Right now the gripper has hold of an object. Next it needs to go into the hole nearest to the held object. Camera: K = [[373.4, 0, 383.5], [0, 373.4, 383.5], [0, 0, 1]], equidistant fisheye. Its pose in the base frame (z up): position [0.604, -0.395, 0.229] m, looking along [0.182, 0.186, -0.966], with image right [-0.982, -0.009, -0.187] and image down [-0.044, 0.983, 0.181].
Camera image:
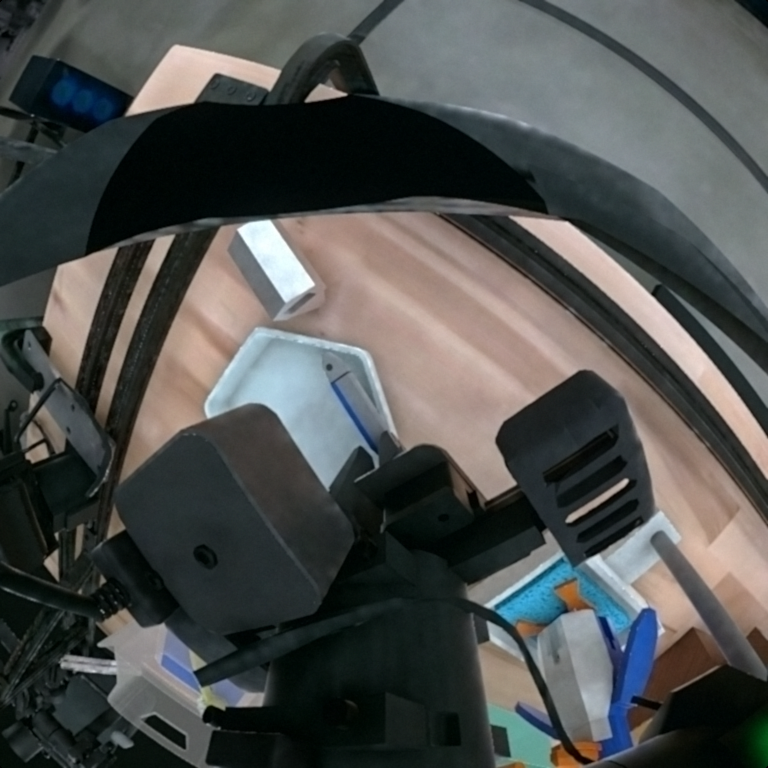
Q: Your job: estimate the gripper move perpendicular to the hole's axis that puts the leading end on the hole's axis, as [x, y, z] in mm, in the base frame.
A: [-4.2, -3.1, 3.4]
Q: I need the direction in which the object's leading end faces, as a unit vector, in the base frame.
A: [0.57, -0.81, -0.09]
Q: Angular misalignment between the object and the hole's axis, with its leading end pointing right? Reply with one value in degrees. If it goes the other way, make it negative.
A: 3
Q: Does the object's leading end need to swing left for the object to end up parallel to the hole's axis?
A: Yes
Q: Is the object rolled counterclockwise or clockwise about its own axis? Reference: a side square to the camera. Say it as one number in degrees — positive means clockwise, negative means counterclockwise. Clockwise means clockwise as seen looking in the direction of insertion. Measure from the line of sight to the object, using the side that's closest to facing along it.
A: -18
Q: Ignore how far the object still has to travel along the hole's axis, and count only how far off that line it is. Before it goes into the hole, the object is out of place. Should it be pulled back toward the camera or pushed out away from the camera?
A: Pulled back
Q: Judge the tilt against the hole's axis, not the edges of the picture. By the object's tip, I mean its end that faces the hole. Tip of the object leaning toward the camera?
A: No
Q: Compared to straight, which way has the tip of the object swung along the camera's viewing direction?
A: Away from the camera
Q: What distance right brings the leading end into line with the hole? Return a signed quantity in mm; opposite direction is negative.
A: 4
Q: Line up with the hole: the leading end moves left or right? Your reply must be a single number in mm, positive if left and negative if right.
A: -4
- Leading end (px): [325, 353]
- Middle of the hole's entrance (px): [299, 303]
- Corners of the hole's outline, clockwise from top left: [281, 314], [308, 292], [317, 293], [292, 314]
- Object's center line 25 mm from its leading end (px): [350, 393]
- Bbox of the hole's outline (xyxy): [281, 292, 317, 314]
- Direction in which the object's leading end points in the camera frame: [-0.54, -0.84, 0.04]
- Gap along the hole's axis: 28 mm
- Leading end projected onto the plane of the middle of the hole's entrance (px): [295, 309]
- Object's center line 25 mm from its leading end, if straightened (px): [352, 392]
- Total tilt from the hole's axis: 5°
